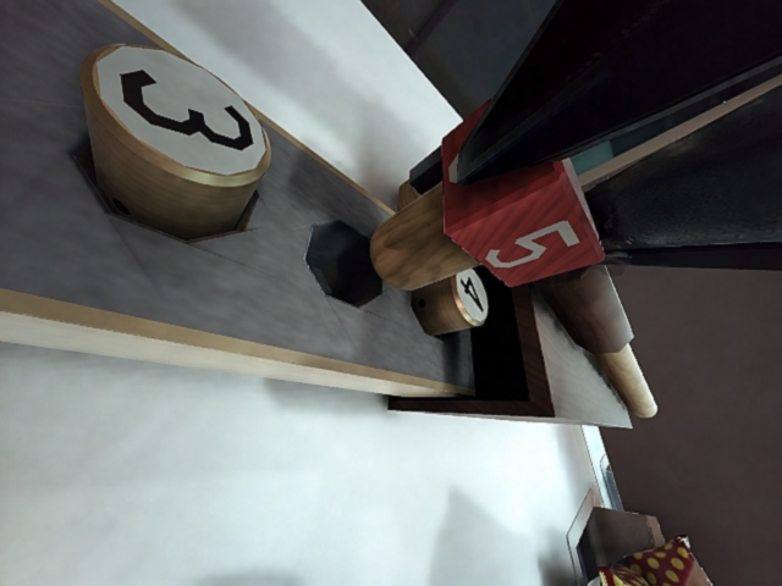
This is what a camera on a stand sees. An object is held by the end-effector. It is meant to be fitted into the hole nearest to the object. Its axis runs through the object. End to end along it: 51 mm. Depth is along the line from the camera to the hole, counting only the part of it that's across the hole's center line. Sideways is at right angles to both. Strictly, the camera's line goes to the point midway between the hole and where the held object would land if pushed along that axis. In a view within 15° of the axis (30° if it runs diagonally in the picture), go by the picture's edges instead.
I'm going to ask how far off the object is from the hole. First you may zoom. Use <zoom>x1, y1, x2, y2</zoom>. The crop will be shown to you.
<zoom>280, 70, 650, 440</zoom>
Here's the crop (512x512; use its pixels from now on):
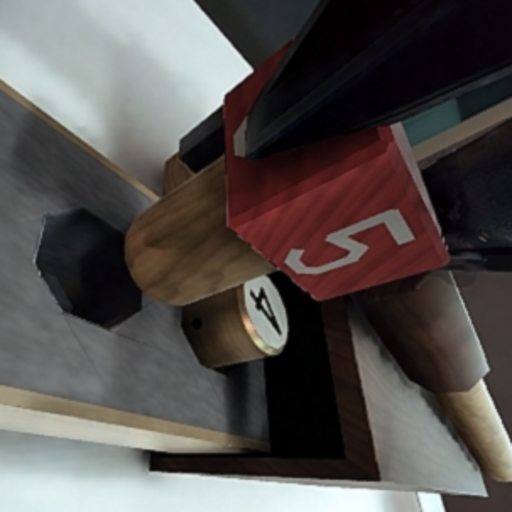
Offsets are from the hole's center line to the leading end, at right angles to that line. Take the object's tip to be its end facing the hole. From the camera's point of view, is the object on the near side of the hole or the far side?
The far side.
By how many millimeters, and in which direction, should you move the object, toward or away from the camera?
11.0 mm toward the camera
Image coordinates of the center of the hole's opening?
[96, 265]
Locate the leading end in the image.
[157, 262]
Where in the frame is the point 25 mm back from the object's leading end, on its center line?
[246, 216]
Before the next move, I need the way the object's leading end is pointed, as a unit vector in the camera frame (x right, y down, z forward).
[-0.69, 0.27, 0.67]
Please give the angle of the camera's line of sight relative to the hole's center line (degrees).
43
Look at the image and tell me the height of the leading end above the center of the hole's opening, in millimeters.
7.4
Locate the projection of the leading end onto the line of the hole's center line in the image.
[115, 253]
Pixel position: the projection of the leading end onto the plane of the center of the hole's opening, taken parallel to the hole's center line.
[137, 273]
